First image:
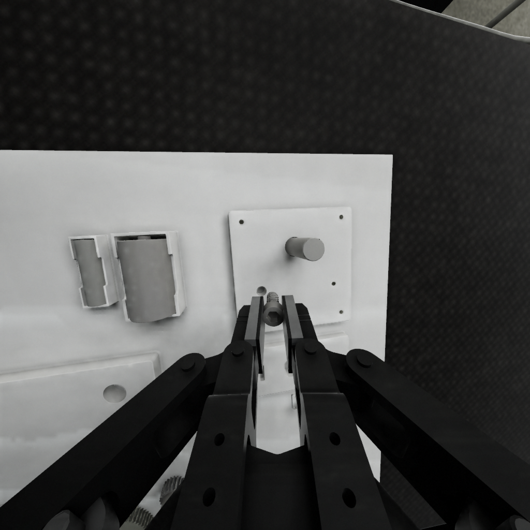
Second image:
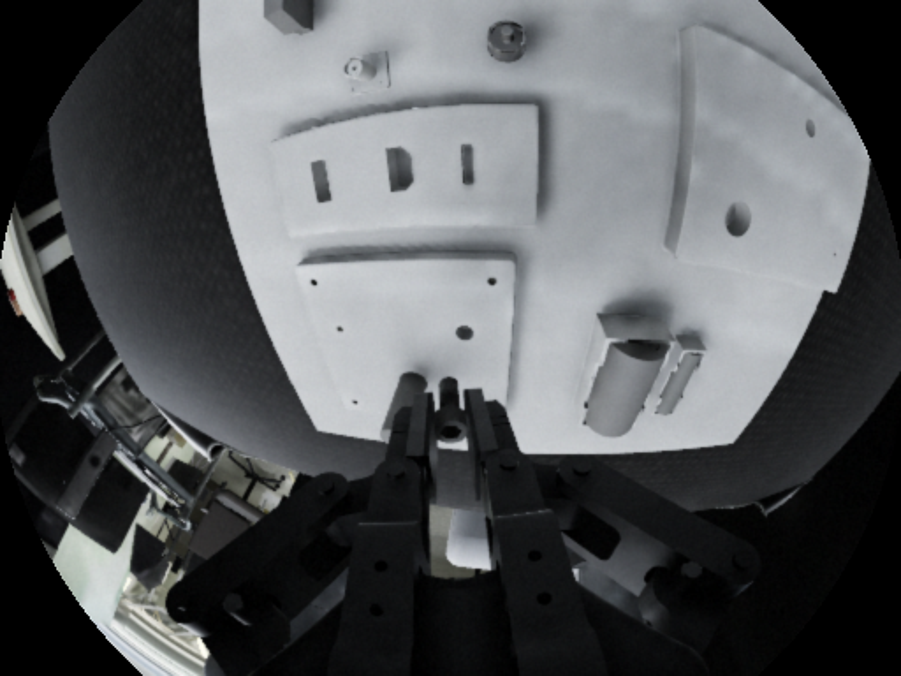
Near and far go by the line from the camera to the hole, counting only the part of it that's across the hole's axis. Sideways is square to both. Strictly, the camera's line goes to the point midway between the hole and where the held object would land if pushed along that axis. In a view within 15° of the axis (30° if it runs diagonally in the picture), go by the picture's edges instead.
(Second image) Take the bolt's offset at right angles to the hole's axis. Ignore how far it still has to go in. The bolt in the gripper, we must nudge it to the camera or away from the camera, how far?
To the camera, 5 mm.
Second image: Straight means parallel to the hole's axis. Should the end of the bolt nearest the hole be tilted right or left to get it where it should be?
right
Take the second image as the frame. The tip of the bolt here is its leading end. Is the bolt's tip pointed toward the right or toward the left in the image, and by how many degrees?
Toward the left, 10°
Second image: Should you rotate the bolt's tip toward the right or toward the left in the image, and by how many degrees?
Toward the right, 10°
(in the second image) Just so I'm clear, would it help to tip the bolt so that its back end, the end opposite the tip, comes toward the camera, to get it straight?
No
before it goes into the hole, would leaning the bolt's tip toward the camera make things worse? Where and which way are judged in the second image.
no
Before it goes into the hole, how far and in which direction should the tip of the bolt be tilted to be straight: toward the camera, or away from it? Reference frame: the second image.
8° toward the camera
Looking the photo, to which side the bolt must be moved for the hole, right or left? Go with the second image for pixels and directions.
Right
